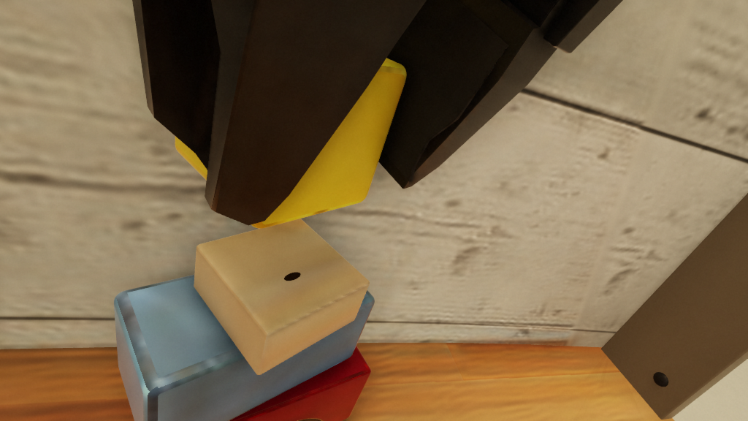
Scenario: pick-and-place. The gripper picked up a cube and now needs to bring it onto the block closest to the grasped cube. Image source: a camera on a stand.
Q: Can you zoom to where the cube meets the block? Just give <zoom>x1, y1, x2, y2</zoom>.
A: <zoom>110, 11, 520, 421</zoom>
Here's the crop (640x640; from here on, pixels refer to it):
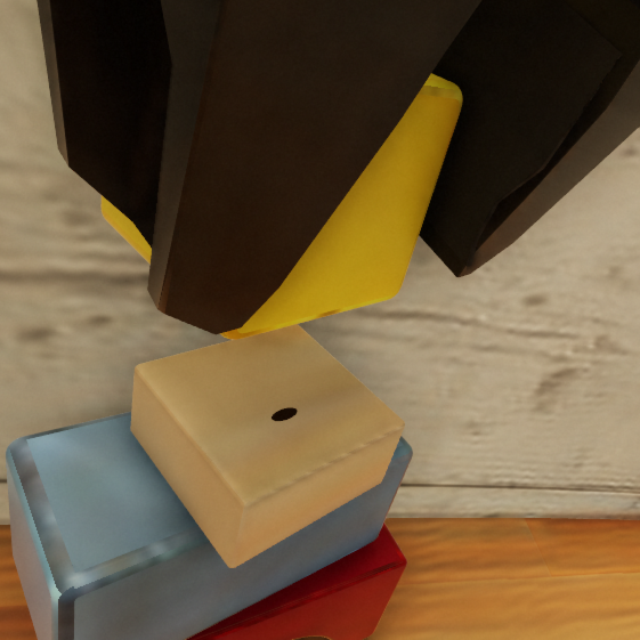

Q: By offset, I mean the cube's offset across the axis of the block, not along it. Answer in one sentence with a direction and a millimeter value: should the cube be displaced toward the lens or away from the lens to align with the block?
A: It should be displaced 2.5 mm toward the lens.

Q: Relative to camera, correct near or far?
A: Near

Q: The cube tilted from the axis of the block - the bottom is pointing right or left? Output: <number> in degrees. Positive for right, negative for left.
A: 0

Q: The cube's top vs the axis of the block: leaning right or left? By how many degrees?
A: 0°

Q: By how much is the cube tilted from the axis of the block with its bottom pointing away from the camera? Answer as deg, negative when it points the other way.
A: -1

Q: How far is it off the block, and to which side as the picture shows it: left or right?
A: 6.7 mm to the left

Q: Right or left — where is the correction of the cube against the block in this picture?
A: Right

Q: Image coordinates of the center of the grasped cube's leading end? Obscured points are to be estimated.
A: (255, 263)

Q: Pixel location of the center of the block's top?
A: (276, 393)

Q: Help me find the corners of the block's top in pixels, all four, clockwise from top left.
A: (131, 362), (297, 319), (409, 422), (244, 506)

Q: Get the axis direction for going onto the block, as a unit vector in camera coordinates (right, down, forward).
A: [-0.30, 0.82, 0.49]

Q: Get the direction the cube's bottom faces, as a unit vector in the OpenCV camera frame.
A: [-0.30, 0.83, 0.48]

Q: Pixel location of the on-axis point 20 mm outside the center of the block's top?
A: (303, 282)

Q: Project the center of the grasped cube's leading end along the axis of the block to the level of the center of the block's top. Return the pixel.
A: (234, 375)

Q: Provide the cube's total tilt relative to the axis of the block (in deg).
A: 1
